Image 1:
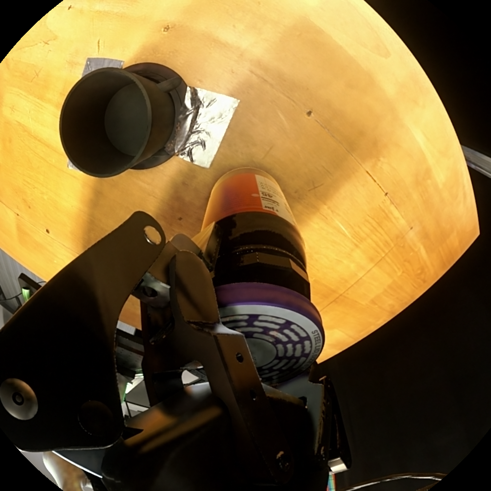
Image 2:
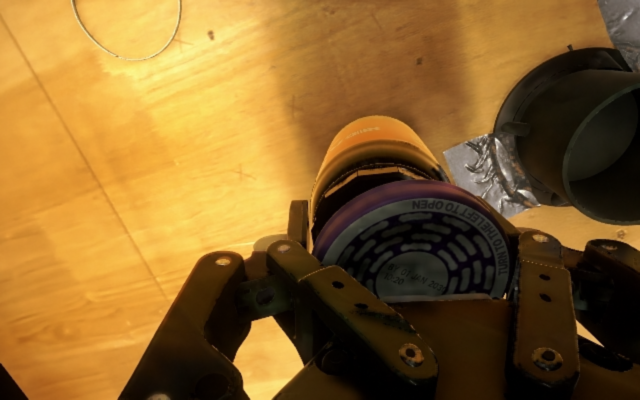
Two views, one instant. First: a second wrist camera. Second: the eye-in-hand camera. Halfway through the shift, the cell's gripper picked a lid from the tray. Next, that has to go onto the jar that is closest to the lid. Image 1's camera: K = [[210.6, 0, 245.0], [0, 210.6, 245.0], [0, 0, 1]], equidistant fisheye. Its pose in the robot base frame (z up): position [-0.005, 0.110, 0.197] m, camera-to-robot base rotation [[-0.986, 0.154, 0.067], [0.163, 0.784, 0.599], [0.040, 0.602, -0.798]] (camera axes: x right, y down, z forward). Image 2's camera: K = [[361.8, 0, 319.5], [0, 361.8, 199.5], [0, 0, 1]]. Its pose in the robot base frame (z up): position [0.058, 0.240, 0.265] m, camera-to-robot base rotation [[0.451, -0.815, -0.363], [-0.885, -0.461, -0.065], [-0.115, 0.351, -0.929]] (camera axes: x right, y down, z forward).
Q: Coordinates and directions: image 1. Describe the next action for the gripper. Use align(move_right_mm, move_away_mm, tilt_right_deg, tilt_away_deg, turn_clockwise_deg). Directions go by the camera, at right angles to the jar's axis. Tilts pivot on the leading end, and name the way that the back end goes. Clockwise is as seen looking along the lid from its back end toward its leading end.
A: align(4.9, 4.1, 1, 10, 0)
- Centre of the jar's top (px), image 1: (255, 305)
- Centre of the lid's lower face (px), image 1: (247, 340)
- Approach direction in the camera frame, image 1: [-0.04, -0.60, 0.80]
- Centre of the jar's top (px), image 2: (384, 242)
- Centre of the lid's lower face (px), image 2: (406, 268)
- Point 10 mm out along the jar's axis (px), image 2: (385, 253)
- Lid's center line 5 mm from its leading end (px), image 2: (409, 277)
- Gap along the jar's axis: 22.6 mm
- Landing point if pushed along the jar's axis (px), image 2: (400, 238)
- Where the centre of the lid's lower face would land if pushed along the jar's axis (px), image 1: (245, 301)
